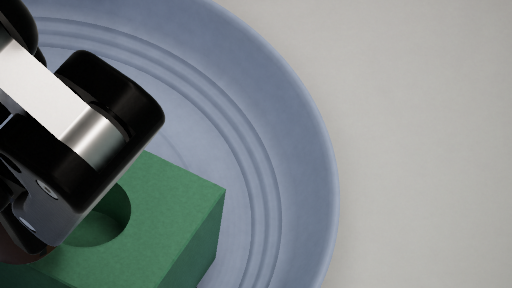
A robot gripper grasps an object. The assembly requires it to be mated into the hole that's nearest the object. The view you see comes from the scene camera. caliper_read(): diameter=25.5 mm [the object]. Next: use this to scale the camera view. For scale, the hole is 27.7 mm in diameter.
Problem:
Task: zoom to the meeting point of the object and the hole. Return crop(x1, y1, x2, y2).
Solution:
crop(0, 98, 190, 288)
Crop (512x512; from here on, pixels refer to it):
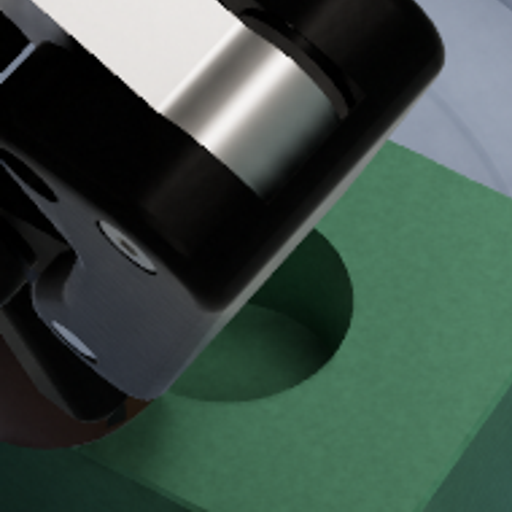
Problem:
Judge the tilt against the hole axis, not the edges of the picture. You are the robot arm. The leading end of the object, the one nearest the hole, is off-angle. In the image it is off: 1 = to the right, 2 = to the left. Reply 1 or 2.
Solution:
1
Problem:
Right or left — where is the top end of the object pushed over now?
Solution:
It is pushed over to the left.
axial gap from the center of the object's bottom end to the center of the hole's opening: 5.2 mm
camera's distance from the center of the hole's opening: 39.9 cm
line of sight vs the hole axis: 37°
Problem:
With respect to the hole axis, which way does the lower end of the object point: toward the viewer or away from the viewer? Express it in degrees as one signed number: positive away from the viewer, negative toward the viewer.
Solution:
8
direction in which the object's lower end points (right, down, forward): [0.10, 0.51, 0.85]
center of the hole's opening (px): (225, 298)
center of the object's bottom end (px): (67, 347)
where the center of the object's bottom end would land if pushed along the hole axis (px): (68, 376)
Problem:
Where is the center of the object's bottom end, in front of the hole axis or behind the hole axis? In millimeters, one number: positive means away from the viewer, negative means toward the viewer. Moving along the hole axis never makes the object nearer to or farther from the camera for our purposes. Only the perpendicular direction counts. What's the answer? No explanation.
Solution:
-10.2
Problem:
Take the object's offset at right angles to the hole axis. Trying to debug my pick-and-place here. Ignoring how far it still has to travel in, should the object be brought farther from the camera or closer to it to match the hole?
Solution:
Farther
